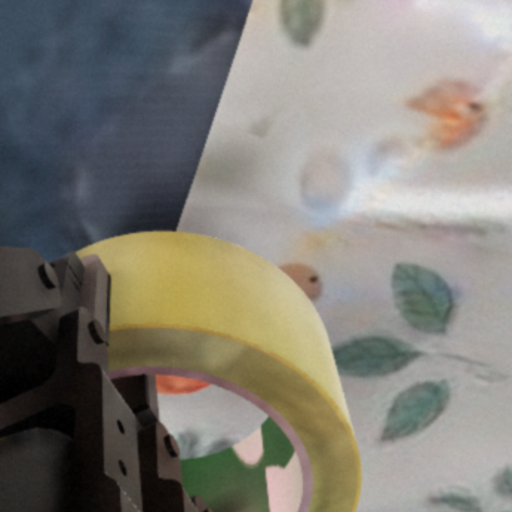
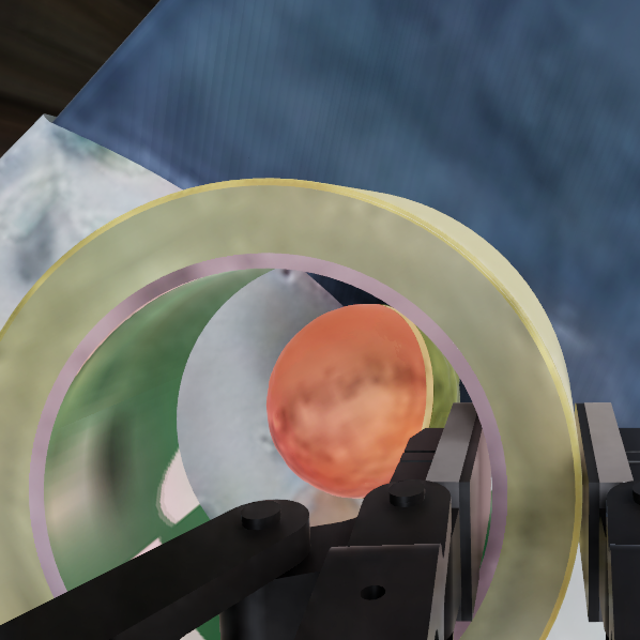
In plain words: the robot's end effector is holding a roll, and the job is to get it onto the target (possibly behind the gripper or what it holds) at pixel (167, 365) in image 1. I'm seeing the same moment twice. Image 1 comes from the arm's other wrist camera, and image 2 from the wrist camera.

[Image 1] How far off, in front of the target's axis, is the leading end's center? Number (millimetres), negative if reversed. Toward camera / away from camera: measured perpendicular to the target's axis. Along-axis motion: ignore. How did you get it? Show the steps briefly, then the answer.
Image 1: leading end at [166, 374], target at [167, 365]
Image 2: leading end at [341, 420], target at [346, 417]
Let g be the gap along the axis, d the offset away from image 1's camera, and s the offset to the right in image 1
s ≈ 0.1 mm
In image 1 it looks 2.8 mm out along the axis: 0.6 g + 0.8 d = 2.8
In image 2 it looks -0.2 mm across the axis (down is positive): -0.98 d + 0.2 s = -0.2
Solving: g = 4.4 mm, d = 0.2 mm
Answer: -0.2
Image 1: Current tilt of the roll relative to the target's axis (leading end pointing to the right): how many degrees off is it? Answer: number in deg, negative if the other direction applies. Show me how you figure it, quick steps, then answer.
Leading end at [166, 374]
20 mm back along its center line: [163, 416]
If it were straight, that would be at [159, 415]
The difference has a component of 4.7 px to the right
At about 3.38 px/mm, that's 4.7 / 3.38 = 1.4 mm
Its tail end leans asin(1.4 / 20) = 4° that way, so its leading end points to the left
Answer: -4
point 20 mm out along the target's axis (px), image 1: [160, 405]
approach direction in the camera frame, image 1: [0.15, -0.46, 0.88]
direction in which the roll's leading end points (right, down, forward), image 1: [0.08, -0.48, 0.88]
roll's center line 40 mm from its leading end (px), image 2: [281, 479]
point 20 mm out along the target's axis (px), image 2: [326, 436]
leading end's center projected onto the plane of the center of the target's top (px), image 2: [345, 417]
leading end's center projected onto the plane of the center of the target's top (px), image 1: [167, 366]
